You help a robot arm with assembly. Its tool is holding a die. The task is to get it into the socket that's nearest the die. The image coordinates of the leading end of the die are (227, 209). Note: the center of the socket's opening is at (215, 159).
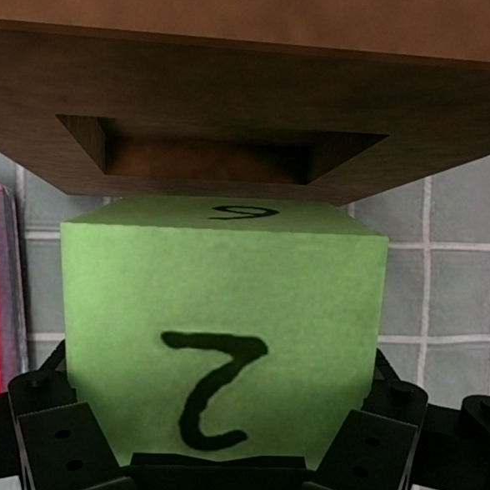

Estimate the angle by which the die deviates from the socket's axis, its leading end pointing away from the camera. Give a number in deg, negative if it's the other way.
-13
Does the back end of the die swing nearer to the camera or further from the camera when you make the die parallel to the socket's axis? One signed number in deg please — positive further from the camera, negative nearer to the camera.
-13
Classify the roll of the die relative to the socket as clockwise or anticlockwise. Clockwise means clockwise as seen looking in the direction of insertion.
anticlockwise
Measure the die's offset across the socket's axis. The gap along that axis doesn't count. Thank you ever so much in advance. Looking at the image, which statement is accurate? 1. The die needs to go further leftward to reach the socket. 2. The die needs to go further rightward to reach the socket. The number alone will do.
1
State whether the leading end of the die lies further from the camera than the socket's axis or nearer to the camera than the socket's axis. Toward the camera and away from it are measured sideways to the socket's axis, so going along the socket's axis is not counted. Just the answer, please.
nearer
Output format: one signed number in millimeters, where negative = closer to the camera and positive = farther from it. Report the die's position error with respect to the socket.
-3.0
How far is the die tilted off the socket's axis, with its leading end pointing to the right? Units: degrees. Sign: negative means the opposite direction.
0
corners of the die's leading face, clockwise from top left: (57, 222), (126, 192), (328, 201), (390, 235)
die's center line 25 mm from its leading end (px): (224, 294)
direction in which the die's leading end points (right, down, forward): [0.04, -0.96, -0.27]
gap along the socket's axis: 14.4 mm
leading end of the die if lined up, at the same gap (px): (214, 210)
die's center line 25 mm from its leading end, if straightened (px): (224, 297)
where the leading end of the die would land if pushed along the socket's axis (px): (228, 157)
